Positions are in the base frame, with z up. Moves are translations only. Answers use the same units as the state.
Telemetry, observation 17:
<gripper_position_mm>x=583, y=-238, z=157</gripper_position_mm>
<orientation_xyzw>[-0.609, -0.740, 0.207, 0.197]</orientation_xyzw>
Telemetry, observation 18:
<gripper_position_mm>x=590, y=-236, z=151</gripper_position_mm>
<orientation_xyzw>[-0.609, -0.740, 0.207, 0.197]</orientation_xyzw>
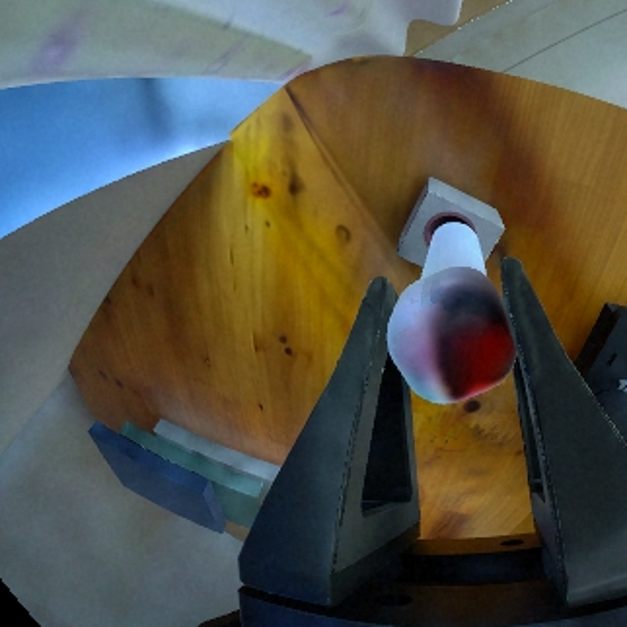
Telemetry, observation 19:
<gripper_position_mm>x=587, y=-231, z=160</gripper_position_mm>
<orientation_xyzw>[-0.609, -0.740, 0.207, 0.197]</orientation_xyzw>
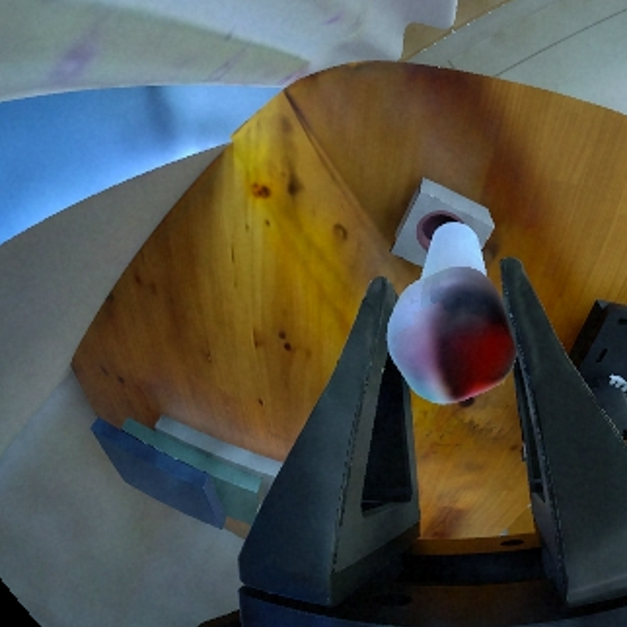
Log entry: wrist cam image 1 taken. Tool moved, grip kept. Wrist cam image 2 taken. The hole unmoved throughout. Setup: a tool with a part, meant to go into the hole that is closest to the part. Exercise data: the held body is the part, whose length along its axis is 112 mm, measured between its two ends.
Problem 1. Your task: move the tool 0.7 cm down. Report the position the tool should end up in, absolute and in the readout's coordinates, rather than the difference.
x=587, y=-231, z=153
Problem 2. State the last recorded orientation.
[-0.609, -0.740, 0.207, 0.197]
